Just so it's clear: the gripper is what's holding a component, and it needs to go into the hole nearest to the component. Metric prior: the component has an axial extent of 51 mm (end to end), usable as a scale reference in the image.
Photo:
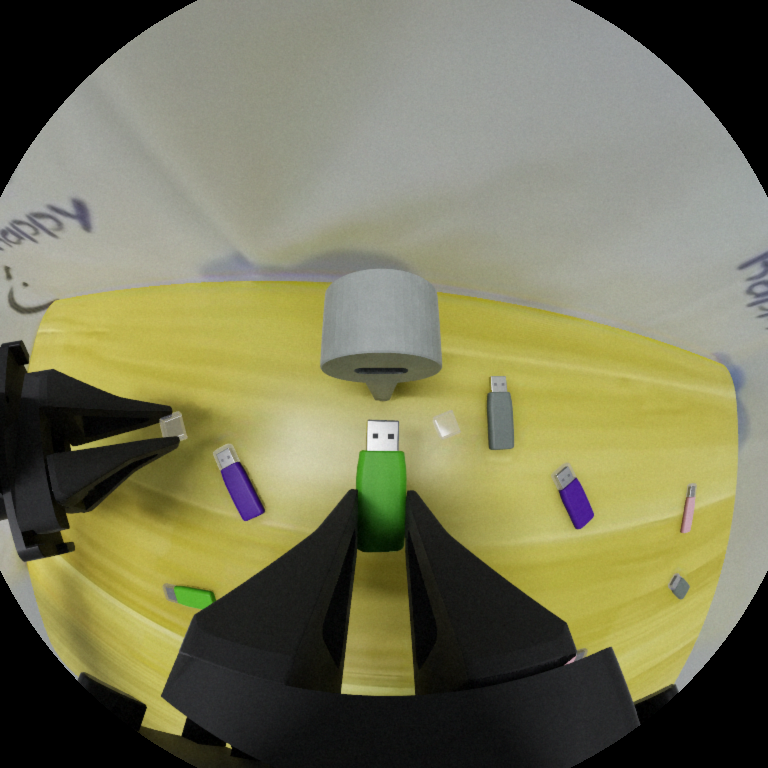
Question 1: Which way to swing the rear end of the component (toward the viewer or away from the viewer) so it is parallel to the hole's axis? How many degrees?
0°
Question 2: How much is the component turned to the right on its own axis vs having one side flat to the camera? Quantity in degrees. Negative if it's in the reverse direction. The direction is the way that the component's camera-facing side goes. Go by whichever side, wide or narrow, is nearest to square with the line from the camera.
8
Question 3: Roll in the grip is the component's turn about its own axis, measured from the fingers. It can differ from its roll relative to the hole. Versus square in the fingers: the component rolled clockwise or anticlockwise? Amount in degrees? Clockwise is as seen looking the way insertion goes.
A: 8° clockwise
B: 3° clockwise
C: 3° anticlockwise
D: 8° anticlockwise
A
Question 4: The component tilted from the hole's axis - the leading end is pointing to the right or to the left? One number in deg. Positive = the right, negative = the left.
1
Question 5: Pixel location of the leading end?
(382, 420)
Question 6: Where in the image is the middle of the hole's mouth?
(381, 370)
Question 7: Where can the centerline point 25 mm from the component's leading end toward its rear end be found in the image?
(381, 486)
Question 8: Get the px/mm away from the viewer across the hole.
0.6
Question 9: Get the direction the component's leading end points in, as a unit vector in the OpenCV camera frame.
[0.02, -0.98, 0.21]
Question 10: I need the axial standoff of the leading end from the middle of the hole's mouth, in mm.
19
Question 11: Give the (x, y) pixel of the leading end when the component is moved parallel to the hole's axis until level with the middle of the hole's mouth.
(382, 370)
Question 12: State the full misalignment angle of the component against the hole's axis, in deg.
1
